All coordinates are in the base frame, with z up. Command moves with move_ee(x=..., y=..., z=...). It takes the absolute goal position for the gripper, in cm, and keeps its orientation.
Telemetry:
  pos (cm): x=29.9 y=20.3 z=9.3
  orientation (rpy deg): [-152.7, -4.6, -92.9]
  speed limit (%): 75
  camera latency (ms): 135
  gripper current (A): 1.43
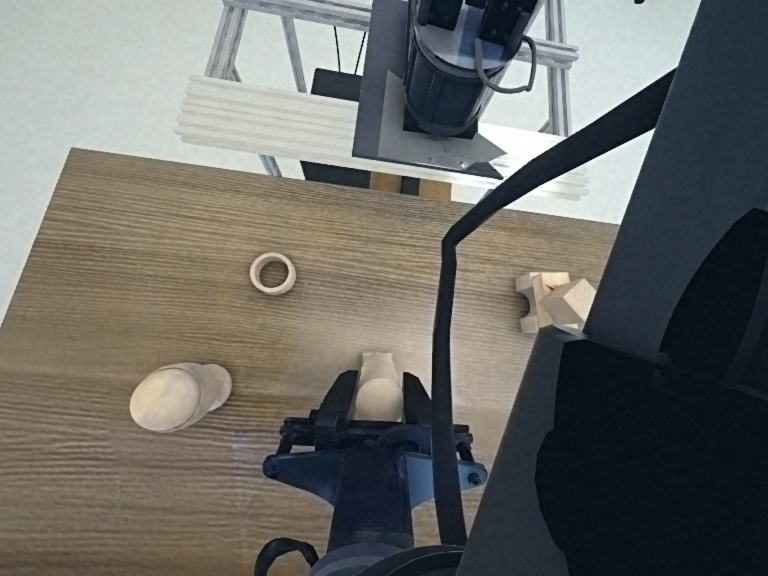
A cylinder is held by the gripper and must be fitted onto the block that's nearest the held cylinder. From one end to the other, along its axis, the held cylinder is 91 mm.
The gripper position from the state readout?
x=29.9 y=20.3 z=9.3
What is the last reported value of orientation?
[-152.7, -4.6, -92.9]
